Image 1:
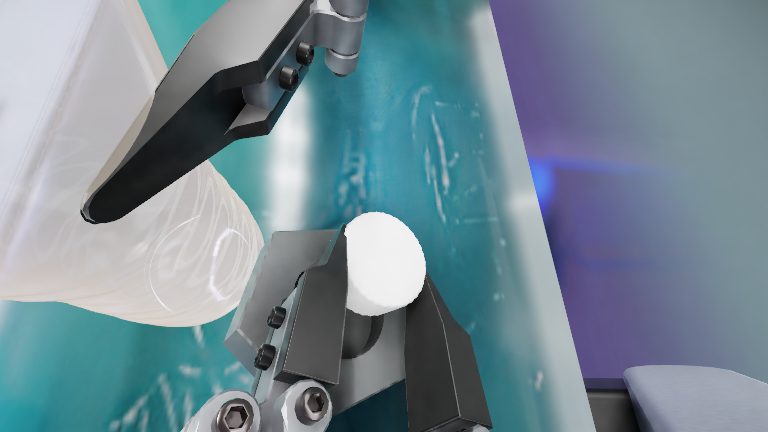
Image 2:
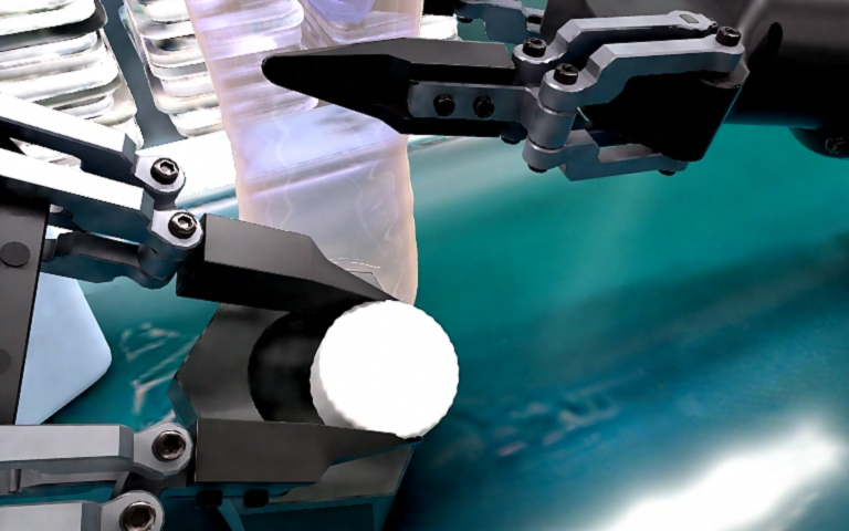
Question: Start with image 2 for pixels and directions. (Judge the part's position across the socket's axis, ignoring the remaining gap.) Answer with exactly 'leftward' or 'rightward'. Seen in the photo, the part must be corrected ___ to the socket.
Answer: leftward
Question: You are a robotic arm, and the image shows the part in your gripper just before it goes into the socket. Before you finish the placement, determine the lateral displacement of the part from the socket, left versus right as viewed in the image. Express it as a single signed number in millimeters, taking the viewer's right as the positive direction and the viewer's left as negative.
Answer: +13.9 mm
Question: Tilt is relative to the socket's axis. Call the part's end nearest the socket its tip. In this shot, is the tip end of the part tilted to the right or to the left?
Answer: It's tilted to the right.
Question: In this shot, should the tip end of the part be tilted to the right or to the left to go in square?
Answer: It should be tilted to the left.
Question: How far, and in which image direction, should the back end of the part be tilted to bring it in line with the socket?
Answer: 8° to the right
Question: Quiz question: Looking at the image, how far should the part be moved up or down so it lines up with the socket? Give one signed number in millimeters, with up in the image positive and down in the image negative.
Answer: +2.5 mm
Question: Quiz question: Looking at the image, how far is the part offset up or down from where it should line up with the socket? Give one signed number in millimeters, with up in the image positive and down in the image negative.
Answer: -2.5 mm
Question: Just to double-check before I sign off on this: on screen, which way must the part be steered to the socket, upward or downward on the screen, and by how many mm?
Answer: Upward, 2.5 mm
